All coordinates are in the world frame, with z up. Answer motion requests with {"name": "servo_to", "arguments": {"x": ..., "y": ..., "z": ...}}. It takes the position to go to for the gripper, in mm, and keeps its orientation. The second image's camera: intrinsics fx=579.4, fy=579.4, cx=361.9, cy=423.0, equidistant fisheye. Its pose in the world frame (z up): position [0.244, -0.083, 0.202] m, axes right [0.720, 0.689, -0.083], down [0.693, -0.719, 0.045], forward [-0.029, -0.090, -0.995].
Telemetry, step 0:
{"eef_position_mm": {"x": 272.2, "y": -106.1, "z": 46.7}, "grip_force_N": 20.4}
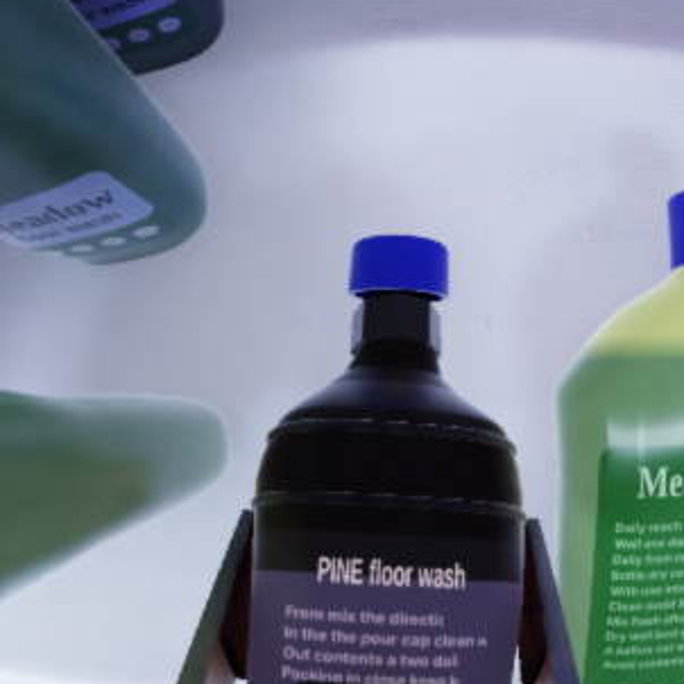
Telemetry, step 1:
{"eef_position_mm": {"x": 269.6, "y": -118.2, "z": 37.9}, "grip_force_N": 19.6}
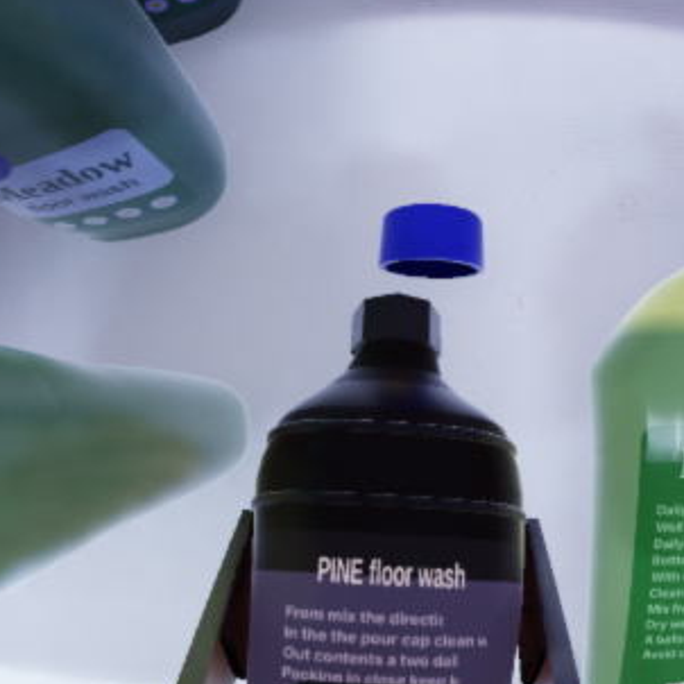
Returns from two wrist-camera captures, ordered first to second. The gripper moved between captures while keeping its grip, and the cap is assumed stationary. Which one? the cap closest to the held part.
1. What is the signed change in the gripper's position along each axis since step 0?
{"x": -2.6, "y": -12.1, "z": -8.8}

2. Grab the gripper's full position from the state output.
{"x": 269.6, "y": -118.2, "z": 37.9}

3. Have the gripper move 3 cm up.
{"name": "servo_to", "arguments": {"x": 269.6, "y": -118.2, "z": 67.9}}
